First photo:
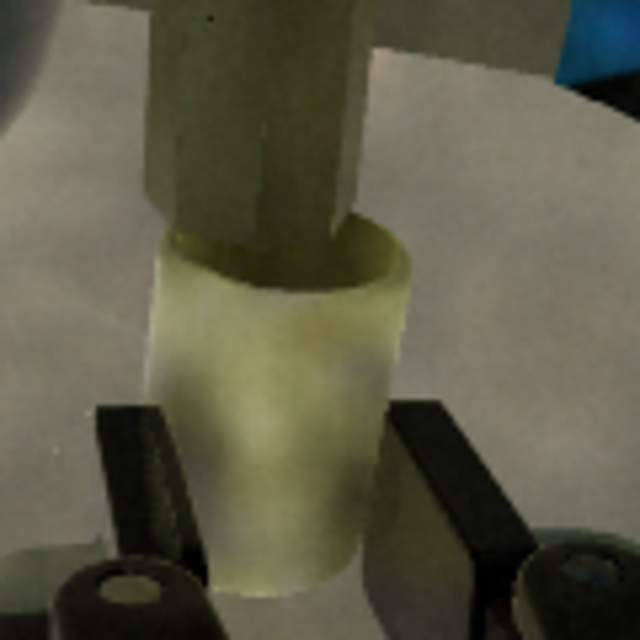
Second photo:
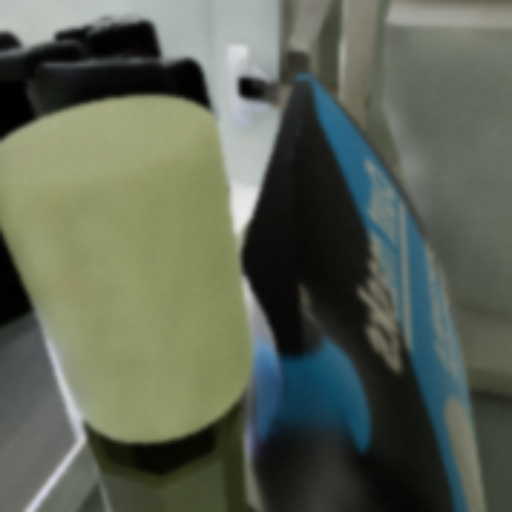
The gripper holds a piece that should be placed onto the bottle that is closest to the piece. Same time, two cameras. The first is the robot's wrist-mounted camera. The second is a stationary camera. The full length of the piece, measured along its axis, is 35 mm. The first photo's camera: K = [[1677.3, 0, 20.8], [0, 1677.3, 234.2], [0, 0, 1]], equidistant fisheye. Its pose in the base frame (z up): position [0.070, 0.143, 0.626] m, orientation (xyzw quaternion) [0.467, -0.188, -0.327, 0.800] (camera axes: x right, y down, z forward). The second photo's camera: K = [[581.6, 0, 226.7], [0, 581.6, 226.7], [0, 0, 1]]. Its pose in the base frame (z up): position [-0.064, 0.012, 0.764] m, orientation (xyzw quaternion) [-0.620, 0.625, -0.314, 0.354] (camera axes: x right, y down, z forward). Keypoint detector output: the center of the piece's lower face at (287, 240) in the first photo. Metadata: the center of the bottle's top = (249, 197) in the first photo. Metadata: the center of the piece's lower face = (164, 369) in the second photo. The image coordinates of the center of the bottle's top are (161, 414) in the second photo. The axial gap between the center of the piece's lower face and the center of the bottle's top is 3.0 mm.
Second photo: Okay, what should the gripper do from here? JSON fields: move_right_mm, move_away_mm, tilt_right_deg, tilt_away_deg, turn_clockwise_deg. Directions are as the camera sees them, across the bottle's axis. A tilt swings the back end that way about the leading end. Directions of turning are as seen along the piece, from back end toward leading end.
{"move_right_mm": -1.3, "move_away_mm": -4.7, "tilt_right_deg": 4, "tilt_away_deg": -3, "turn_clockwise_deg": 0}
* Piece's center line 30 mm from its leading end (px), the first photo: (257, 499)
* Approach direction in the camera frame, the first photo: [0.00, -0.87, -0.49]
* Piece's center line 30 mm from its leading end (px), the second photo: (113, 170)
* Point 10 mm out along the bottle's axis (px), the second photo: (152, 359)
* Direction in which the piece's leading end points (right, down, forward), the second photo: [0.13, 0.85, 0.52]
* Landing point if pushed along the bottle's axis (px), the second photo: (167, 385)
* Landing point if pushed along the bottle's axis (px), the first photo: (290, 213)
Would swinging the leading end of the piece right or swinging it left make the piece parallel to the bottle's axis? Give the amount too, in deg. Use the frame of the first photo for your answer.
Left, 1°
